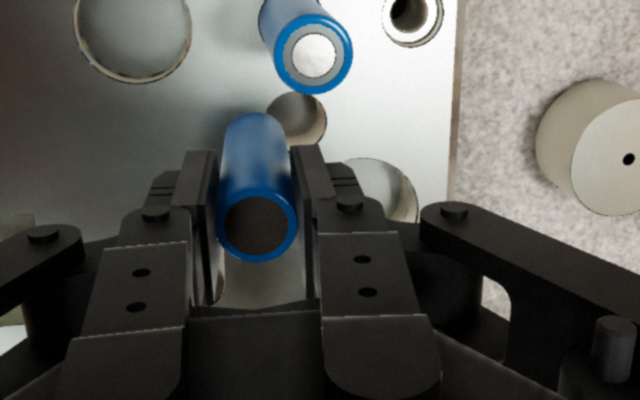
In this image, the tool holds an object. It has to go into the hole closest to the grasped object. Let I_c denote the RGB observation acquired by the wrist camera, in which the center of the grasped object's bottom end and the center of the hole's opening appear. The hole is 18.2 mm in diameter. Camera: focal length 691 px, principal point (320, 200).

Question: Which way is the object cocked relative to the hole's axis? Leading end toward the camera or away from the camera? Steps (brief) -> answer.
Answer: Leading end at (255, 140)
50 mm back along its center line: (255, 202)
If it were straight, that would be at (268, 205)
The difference has a component of 6.6 px toward the camera
At about 3.93 px/mm, that's 6.6 / 3.93 = 1.7 mm
Its back end leans asin(1.7 / 50) = 2° that way, so its leading end points away from the camera
So: away
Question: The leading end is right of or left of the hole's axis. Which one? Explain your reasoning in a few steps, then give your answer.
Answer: Leading end at (255, 140), hole at (295, 122)
Gap along the axis ≈ 2.0 mm
Pushed straight in, it lands at (254, 138)
Its miss has a component of 43.5 px left
Scale that way ≈ 3.31 px/mm
Offset = 43.5 / 3.31 = 13.1 mm
So: left
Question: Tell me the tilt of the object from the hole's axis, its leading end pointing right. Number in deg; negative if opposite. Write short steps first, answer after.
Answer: Leading end at (255, 140)
50 mm back along its center line: (255, 202)
If it were straight, that would be at (268, 205)
The difference has a component of 11.1 px left
At about 4.29 px/mm, that's 11.1 / 4.29 = 2.6 mm
Its back end leans asin(2.6 / 50) = 3° that way, so its leading end points right
So: 3
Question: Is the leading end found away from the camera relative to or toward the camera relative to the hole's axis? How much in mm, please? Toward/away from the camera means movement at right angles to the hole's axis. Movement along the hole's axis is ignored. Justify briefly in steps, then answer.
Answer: Leading end at (255, 140), hole at (295, 122)
Gap along the axis ≈ 2.0 mm
Pushed straight in, it lands at (254, 138)
Its miss has a component of 3.4 px away from the camera
Scale that way ≈ 3.17 px/mm
Offset = 3.4 / 3.17 = 1.1 mm
So: away, 1.1 mm
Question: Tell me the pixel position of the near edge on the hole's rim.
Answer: (287, 93)
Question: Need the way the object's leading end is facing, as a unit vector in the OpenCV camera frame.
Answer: [-0.09, -0.37, 0.92]
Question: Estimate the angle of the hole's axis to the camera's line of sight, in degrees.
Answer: 18°
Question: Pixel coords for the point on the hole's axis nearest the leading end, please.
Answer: (296, 124)
